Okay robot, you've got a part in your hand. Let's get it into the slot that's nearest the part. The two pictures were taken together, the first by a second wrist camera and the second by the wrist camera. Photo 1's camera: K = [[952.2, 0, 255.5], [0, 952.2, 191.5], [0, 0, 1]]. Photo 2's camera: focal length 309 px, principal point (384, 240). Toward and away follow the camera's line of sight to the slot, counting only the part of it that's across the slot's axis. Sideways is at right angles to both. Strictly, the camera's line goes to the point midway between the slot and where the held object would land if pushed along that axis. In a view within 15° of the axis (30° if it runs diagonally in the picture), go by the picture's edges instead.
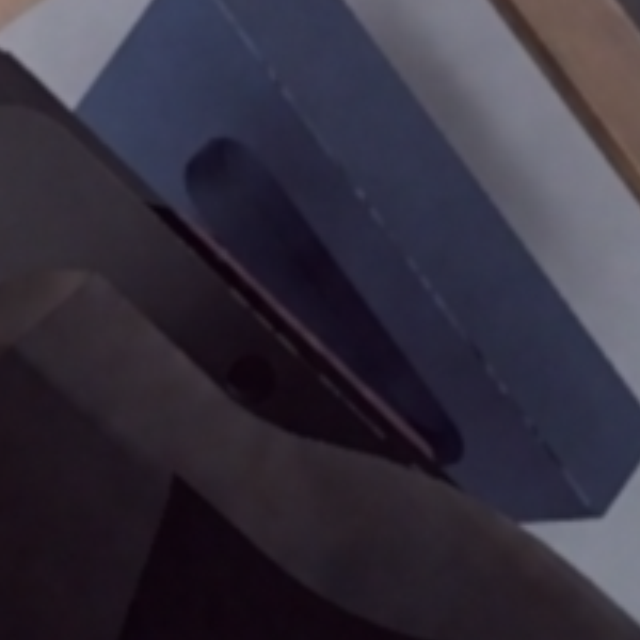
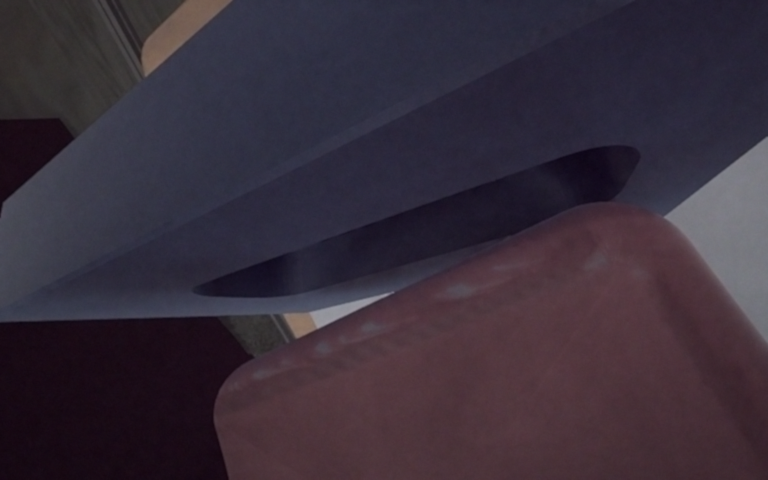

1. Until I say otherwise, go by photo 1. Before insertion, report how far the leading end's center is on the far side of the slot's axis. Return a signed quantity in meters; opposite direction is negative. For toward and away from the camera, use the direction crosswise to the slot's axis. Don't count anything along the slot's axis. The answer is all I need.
0.0000
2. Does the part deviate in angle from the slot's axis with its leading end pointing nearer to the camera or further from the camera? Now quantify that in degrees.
7° nearer
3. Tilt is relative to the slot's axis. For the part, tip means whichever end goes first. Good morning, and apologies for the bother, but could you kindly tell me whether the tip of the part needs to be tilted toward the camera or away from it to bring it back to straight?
Away
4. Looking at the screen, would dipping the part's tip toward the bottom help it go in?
Yes
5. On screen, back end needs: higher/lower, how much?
Higher, 10°
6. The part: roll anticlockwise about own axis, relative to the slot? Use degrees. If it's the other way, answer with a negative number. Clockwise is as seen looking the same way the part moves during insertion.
2
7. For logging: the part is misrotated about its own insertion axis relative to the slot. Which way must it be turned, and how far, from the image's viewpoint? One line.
clockwise 2 degrees
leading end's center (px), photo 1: (290, 334)
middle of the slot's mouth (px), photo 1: (317, 308)
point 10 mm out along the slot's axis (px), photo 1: (284, 337)
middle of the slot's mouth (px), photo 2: (377, 254)
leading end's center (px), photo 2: (386, 299)
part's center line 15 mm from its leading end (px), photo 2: (420, 385)
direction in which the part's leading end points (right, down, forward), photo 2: [-0.37, -0.89, 0.28]
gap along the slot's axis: 0.0085 m
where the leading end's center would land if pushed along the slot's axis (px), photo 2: (378, 253)
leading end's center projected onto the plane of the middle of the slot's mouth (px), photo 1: (318, 309)
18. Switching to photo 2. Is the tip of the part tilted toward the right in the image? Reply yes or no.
no
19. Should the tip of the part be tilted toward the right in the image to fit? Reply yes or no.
yes
